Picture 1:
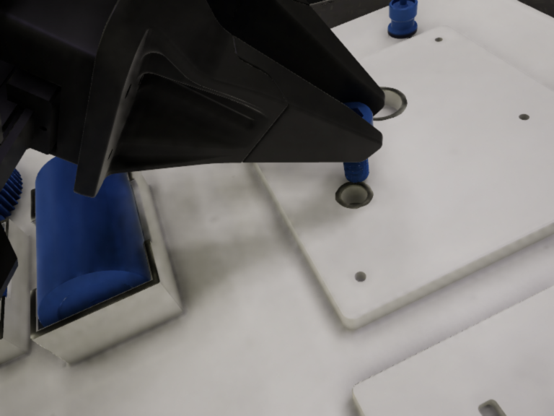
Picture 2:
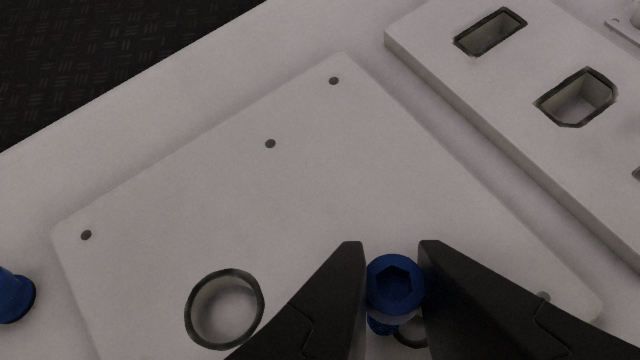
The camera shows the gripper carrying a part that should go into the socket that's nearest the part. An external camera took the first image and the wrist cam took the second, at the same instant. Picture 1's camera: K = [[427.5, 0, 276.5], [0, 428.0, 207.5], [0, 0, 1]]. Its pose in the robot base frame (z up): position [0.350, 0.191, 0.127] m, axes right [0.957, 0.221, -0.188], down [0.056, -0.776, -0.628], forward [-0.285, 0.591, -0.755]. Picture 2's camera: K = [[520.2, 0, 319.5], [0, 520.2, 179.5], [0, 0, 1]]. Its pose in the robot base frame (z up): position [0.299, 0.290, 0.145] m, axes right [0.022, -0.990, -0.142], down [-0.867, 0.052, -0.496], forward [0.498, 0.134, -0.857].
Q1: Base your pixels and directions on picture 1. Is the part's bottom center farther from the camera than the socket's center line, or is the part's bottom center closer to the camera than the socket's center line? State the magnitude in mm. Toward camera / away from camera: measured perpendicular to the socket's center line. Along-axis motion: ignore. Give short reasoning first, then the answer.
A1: Picture 1: bottom at (356, 173), socket at (354, 194)
Picture 2: bottom at (383, 319), socket at (414, 322)
Let g be the gap along the axis, d the offset away from picture 1's camera, and s the offset to the right in picture 1
s ≈ 1.5 mm
In picture 1 it looks 7.1 mm out along the axis: 0.65 g + 0.76 d - 0.01 s = 7.1
In picture 2 it looks -7.5 mm across the axis (right is positive): -0.96 d - 0.28 s = -7.5
Solving: g = 2.3 mm, d = 7.4 mm
So: 7.4 mm farther

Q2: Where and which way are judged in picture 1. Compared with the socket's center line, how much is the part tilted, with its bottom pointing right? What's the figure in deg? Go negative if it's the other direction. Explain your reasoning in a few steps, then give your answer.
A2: Bottom at (356, 173)
10 mm back along its center line: (354, 155)
If it were straight, that would be at (355, 152)
The difference has a component of 0.9 px left
At about 3.11 px/mm, that's 0.9 / 3.11 = 0.3 mm
Its rear end leans asin(0.3 / 10) = 2° that way, so its bottom points right
So: +2

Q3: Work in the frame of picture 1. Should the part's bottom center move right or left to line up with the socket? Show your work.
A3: Bottom at (356, 173), socket at (354, 194)
Gap along the axis ≈ 2.3 mm
Pushed straight in, it lands at (357, 178)
Its miss has a component of 4.4 px right
Scale that way ≈ 2.95 px/mm
Offset = 4.4 / 2.95 = 1.5 mm
So: Left

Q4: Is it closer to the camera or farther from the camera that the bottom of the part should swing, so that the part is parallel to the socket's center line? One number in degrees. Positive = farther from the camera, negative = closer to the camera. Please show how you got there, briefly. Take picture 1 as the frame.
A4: Bottom at (356, 173)
10 mm back along its center line: (354, 155)
If it were straight, that would be at (355, 152)
The difference has a component of 2.3 px closer to the camera
At about 2.13 px/mm, that's 2.3 / 2.13 = 1.1 mm
Its rear end leans asin(1.1 / 10) = 6° that way, so its bottom points farther from the camera
So: -6
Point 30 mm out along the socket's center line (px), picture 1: (348, 126)
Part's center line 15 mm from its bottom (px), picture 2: (388, 301)
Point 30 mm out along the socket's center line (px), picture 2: (416, 282)
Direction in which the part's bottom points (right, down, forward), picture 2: [0.03, 0.49, 0.87]
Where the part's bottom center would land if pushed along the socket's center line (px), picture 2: (383, 321)

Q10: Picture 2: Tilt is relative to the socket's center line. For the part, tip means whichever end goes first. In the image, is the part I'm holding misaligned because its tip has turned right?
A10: No

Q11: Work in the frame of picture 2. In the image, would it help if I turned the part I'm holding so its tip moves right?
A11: Yes
